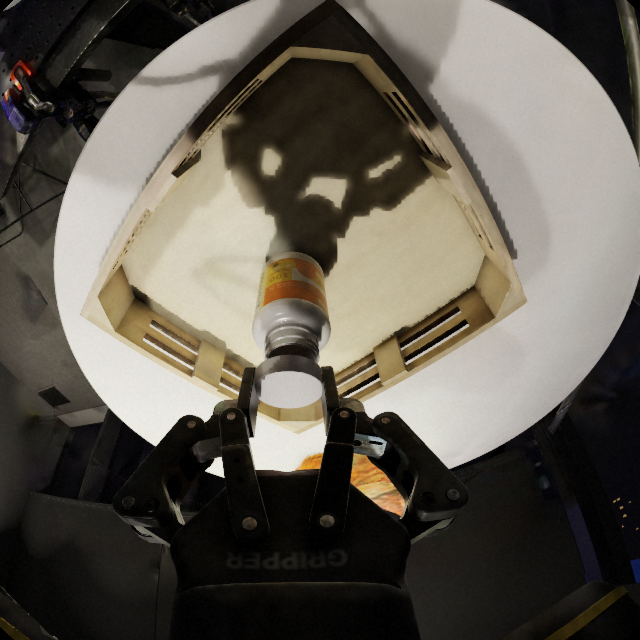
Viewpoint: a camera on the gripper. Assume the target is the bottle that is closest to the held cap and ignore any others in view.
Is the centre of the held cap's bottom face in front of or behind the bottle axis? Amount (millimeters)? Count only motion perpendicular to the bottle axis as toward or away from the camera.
In front, 8.0 mm
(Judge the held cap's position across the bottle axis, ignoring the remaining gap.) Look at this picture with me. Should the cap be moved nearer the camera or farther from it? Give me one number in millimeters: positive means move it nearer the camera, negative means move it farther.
-8.0 mm
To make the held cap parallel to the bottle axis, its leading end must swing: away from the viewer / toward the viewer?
Away
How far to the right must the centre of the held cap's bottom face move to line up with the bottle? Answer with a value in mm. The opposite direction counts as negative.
+1.6
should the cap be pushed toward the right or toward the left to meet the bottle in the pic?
toward the right
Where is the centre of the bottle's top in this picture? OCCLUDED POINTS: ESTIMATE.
[291, 361]
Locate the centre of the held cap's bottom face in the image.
[288, 376]
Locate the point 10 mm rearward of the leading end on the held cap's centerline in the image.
[288, 390]
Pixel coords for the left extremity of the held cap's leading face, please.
[254, 376]
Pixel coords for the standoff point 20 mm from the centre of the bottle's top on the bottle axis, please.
[291, 386]
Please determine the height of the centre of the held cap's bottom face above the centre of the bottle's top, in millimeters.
18.4 mm
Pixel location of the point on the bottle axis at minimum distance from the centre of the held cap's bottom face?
[291, 384]
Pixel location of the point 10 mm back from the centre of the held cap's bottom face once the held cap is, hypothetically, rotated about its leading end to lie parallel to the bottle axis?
[288, 389]
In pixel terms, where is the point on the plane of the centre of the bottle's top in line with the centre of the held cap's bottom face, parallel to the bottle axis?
[288, 353]
